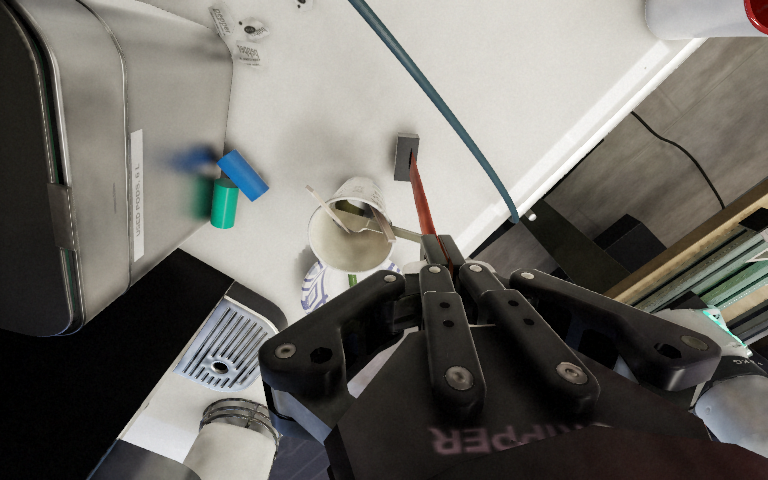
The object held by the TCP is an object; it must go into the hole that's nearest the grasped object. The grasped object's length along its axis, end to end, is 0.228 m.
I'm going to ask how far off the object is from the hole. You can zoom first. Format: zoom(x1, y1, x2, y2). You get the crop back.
zoom(370, 100, 470, 200)
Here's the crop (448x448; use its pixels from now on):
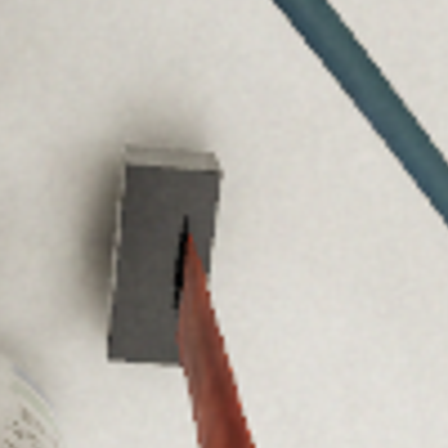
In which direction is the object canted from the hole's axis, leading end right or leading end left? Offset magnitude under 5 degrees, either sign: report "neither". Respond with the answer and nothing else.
neither
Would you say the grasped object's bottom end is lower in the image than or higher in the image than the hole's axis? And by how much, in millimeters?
Higher, 1.3 mm
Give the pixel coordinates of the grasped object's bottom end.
[183, 286]
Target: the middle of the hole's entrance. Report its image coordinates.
[181, 267]
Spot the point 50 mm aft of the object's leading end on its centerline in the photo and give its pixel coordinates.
[198, 344]
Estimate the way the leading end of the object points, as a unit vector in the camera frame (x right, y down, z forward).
[0.01, -0.46, 0.89]
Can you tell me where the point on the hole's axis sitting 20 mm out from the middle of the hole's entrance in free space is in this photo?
[186, 287]
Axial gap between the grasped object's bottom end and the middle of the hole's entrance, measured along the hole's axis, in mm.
Hard to tell when looking along the axis: probably 18 to 58 mm. A side view would help.
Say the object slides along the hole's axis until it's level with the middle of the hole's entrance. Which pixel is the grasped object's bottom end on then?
[178, 262]
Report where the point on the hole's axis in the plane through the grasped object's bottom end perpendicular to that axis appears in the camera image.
[187, 291]
